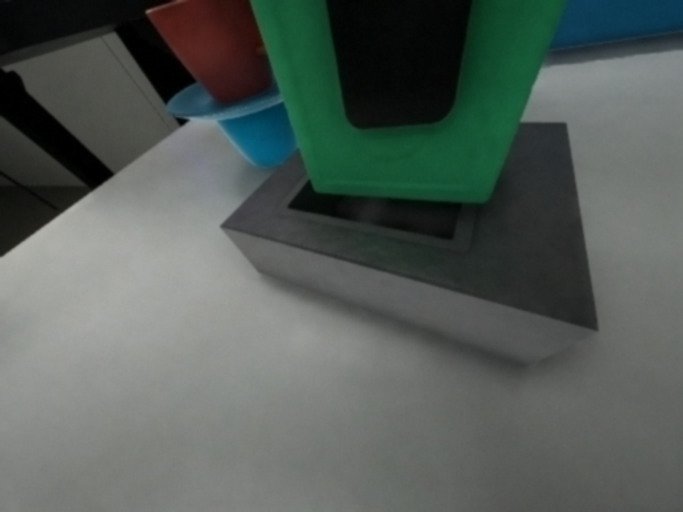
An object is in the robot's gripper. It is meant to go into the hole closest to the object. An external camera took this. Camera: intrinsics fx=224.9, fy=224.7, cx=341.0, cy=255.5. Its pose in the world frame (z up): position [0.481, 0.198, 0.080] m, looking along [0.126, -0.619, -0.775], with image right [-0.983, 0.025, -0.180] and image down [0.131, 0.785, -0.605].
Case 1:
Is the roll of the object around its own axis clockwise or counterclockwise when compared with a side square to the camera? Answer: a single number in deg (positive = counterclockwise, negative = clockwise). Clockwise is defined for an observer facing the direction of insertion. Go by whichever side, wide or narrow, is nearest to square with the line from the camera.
-11

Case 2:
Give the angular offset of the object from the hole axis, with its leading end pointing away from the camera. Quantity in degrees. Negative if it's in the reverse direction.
-1

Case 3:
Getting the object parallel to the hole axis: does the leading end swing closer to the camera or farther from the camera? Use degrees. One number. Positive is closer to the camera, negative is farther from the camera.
-1

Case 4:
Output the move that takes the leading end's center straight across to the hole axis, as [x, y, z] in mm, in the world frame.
[7.7, 4.6, 0.0]

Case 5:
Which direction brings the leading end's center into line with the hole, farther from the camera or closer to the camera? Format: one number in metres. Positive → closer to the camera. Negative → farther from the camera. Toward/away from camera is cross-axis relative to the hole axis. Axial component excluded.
0.0059

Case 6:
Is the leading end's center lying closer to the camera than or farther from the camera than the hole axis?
farther

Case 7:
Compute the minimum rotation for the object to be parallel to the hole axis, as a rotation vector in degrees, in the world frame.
[-1, -1, 0]

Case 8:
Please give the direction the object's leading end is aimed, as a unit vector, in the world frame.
[-0.02, 0.02, -1.00]

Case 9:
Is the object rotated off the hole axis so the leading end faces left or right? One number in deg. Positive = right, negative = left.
1

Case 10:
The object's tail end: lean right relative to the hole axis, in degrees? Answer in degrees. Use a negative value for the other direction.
-1

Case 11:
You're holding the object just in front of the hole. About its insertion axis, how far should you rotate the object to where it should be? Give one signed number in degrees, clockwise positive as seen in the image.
+4°

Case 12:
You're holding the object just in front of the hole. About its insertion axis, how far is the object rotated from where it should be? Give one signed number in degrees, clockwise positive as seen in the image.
-4°

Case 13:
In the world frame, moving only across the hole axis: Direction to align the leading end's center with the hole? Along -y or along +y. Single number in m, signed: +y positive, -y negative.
0.0046

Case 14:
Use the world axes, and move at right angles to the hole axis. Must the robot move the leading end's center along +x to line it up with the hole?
yes

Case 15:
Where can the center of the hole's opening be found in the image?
(386, 170)

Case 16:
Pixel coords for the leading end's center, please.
(405, 154)

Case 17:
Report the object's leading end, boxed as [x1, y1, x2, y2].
[313, 118, 489, 207]

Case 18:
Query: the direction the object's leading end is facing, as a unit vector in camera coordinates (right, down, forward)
[0.20, 0.62, 0.76]

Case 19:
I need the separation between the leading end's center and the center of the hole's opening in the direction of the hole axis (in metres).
0.0022 m

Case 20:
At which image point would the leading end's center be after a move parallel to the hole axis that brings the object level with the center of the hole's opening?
(405, 160)

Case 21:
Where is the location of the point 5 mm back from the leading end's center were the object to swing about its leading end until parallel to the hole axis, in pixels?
(405, 141)
